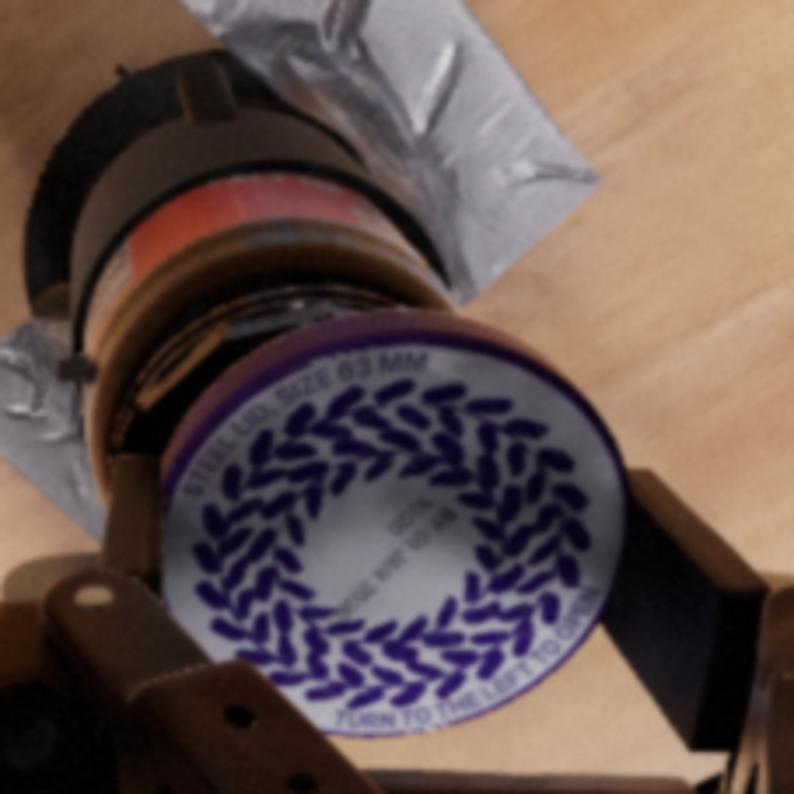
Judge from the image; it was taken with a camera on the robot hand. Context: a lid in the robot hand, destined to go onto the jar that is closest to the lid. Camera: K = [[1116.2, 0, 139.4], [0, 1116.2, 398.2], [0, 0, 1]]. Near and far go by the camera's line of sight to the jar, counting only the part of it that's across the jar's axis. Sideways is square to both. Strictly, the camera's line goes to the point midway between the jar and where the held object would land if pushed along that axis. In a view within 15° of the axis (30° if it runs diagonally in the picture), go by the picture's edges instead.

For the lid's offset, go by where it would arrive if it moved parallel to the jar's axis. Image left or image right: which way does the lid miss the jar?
Image right

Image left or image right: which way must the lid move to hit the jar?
Image left

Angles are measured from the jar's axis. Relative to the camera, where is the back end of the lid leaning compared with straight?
Away from the camera

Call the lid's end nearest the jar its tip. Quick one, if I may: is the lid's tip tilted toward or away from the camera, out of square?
Toward

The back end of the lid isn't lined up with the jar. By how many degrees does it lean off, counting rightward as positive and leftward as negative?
-3°

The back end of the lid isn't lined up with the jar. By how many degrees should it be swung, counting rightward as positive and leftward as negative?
+3°

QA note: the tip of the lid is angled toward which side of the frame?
Right
